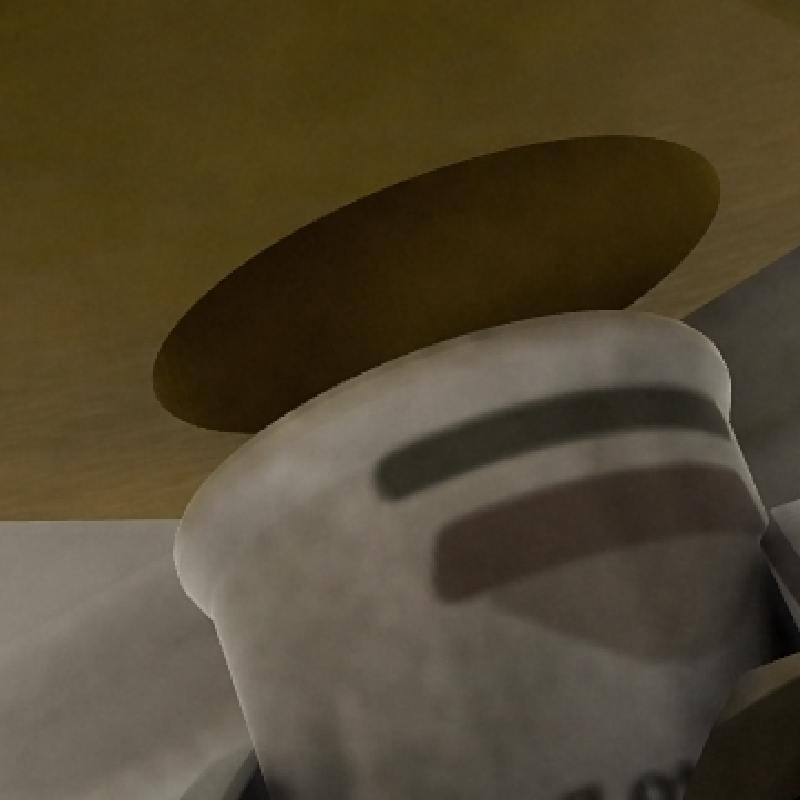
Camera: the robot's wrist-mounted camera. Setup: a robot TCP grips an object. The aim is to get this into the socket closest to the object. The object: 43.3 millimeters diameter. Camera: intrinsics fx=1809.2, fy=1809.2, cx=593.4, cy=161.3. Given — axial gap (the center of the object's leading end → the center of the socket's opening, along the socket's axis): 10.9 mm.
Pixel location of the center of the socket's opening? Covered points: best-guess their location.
(447, 298)
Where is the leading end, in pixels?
(455, 460)
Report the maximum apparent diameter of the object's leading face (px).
582 px
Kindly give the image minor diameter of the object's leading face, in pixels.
211 px
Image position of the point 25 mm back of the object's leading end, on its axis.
(571, 779)
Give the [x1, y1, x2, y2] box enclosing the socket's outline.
[152, 135, 720, 433]
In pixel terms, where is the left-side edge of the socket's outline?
(162, 406)
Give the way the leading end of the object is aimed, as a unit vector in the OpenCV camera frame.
[-0.36, -0.81, 0.47]
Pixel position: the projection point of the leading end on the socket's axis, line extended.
(496, 426)
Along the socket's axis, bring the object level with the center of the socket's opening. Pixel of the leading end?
(408, 334)
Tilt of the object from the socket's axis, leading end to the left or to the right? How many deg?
0°
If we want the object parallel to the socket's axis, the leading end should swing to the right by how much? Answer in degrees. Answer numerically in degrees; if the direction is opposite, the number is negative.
0
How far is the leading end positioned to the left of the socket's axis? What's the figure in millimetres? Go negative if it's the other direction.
3.8
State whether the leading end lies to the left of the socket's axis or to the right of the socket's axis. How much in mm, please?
Left, 3.8 mm
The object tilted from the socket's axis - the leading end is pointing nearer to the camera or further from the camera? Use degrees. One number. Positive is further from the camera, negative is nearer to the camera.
5
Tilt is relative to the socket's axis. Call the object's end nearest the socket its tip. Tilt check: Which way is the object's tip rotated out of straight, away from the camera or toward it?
The tip is rotated 5° away from the camera.
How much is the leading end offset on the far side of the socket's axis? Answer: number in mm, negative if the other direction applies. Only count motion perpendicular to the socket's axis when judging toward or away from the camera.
4.3
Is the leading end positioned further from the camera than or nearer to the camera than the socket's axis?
Further
